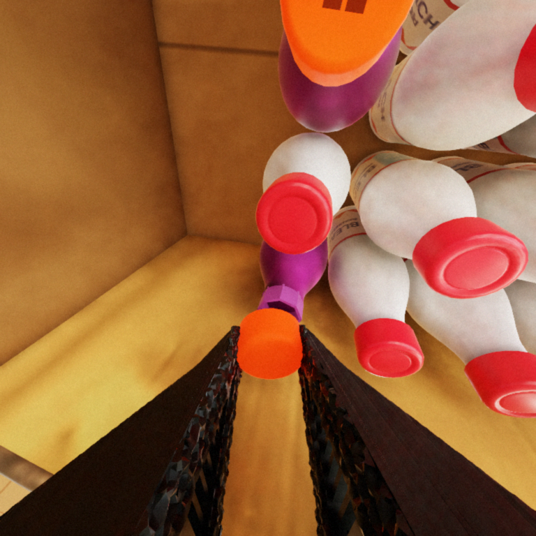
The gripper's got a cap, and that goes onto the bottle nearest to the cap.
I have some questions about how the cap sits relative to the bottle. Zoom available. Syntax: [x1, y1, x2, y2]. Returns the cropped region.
[230, 260, 350, 380]
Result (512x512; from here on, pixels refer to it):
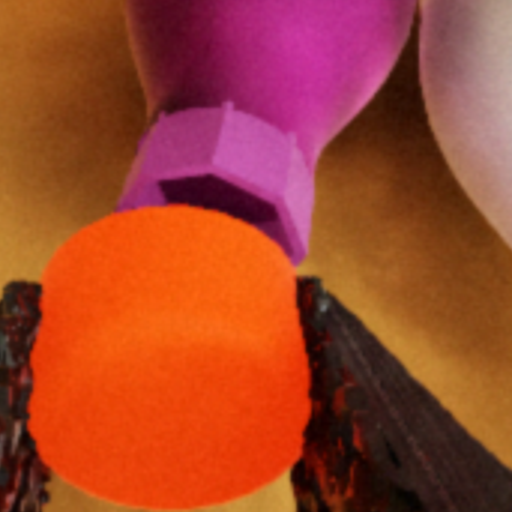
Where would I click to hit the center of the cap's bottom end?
x=169, y=308
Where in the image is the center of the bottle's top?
x=207, y=237
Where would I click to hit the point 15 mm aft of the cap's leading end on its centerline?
x=170, y=425
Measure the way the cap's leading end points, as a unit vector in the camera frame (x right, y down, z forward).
[0.00, -0.49, 0.87]
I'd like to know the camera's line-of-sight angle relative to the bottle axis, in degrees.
48 deg
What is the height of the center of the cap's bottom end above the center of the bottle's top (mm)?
13 mm
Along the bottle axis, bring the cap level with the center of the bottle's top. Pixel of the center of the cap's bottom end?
x=191, y=225
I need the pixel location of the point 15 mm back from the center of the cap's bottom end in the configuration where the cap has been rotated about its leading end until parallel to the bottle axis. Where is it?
x=137, y=429
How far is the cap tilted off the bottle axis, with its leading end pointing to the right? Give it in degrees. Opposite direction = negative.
-12
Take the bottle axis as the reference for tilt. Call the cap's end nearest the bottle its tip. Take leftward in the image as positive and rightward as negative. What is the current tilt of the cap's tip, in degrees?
12°
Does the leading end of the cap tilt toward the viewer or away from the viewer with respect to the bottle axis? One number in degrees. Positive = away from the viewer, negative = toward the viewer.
7
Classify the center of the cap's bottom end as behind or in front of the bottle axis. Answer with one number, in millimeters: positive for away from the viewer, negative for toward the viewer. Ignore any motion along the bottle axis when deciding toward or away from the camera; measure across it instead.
-1
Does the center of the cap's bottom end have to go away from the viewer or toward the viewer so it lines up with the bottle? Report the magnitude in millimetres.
away, 1 mm
